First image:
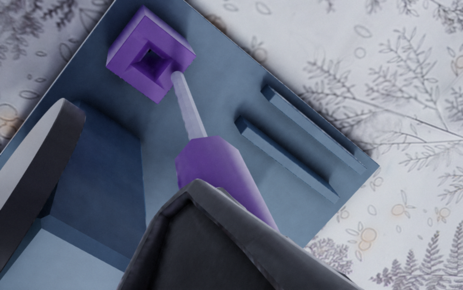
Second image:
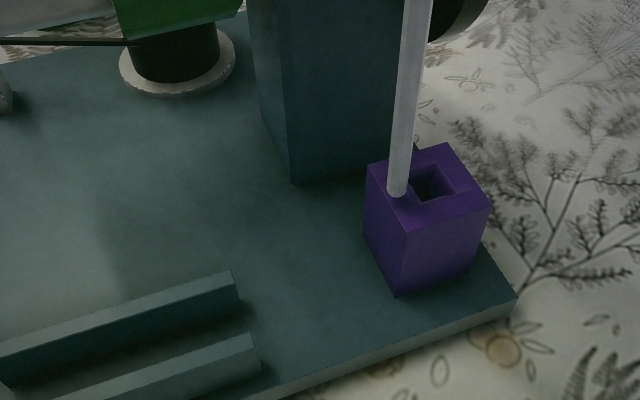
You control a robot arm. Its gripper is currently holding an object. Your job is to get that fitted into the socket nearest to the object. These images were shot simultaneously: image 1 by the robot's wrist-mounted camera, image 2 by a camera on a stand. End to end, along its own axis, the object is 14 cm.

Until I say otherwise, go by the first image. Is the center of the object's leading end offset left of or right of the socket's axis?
Right
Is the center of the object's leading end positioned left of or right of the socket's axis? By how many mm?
9.6 mm right
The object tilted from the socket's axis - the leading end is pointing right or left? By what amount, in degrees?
0 deg
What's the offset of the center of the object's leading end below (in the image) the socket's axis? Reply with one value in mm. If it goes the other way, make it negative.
5.7
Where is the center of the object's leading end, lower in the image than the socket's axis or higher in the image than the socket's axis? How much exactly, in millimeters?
5.7 mm lower
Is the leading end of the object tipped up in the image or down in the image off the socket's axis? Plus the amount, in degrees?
1 deg up
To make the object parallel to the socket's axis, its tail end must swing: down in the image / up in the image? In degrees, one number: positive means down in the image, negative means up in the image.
-1
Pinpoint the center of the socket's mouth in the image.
(151, 61)
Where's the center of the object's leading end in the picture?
(176, 75)
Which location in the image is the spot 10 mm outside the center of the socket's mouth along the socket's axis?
(152, 67)
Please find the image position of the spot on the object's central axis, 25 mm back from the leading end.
(183, 94)
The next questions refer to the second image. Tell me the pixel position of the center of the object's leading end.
(396, 193)
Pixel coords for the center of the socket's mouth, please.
(428, 184)
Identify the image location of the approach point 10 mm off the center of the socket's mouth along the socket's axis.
(433, 159)
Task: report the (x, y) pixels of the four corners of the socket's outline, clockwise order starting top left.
(401, 175), (436, 164), (456, 192), (419, 204)
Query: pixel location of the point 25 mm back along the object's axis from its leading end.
(404, 125)
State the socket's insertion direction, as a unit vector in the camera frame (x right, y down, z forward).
[0.02, 0.63, 0.78]
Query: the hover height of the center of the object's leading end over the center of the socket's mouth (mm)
2.7
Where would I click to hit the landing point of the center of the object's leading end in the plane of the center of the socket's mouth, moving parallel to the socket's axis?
(395, 200)
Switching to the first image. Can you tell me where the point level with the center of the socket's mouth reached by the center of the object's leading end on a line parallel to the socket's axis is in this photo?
(176, 74)
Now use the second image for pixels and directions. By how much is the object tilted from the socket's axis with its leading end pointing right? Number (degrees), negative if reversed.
1
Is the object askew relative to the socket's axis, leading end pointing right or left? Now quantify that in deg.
1 deg right
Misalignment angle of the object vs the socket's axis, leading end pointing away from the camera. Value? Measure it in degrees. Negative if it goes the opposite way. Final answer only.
0
